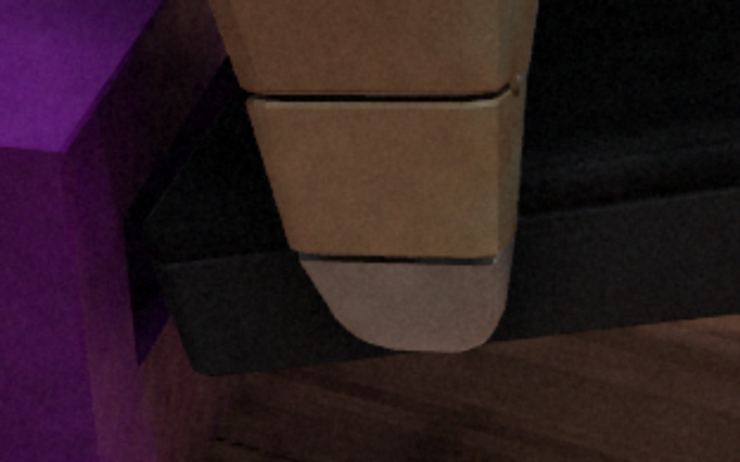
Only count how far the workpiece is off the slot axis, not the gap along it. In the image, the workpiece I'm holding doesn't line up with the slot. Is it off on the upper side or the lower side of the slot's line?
lower
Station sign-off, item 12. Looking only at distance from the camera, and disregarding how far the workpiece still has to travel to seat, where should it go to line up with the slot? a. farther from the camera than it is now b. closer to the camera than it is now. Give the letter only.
a
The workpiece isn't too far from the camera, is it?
No, it isn't.
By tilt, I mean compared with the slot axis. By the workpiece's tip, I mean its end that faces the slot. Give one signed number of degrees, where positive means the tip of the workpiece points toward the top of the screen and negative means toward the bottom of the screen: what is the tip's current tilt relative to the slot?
-12.9
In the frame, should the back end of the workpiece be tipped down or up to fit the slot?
down
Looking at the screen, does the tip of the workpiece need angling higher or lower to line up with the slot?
Higher
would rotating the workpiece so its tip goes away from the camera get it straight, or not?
no
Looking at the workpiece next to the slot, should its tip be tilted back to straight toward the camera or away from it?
Its tip should be tilted back toward the camera.
